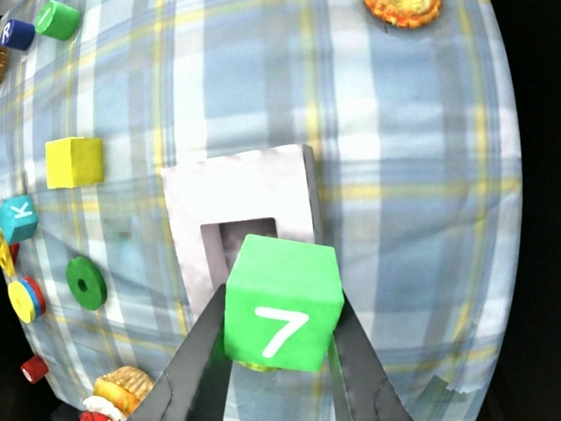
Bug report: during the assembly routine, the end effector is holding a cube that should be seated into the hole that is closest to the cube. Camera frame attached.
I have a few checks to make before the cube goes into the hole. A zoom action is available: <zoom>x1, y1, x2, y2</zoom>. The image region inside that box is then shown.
<zoom>130, 131, 420, 421</zoom>
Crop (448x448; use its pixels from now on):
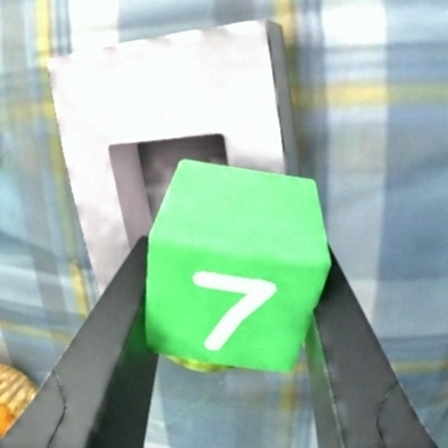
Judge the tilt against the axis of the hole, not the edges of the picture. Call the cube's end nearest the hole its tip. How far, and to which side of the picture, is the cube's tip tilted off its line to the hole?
6.9° to the left
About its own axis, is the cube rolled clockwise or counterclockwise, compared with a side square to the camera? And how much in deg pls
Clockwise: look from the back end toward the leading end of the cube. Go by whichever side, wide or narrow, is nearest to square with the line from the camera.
3.3 degrees clockwise
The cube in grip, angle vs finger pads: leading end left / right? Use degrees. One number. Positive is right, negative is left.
0.3
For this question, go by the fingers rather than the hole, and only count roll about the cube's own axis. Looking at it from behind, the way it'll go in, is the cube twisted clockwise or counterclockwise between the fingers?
clockwise
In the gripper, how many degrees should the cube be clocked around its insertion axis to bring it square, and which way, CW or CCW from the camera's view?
10.3° CCW
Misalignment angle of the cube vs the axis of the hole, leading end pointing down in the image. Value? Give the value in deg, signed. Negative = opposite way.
-9.5
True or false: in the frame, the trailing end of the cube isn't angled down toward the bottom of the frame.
False
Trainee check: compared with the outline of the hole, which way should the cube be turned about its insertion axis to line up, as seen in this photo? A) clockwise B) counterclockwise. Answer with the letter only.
B
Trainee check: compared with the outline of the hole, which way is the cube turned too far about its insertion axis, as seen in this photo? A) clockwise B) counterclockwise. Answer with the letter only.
A
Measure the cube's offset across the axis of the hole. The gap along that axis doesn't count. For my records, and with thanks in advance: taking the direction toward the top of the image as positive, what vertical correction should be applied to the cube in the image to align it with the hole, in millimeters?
+2 mm
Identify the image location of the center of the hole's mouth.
[173, 198]
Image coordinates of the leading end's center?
[238, 225]
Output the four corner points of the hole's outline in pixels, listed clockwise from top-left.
[107, 144], [223, 132], [242, 251], [131, 254]
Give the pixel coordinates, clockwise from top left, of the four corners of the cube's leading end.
[180, 157], [315, 178], [288, 281], [170, 263]
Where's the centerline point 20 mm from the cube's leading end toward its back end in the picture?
[232, 280]
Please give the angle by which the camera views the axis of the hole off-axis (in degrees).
27.6
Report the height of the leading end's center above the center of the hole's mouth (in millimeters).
8
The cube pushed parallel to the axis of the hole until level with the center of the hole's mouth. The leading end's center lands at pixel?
[244, 212]
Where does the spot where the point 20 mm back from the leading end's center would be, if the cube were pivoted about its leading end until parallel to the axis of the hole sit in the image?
[219, 265]
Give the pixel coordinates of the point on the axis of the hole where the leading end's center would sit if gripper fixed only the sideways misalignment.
[162, 210]
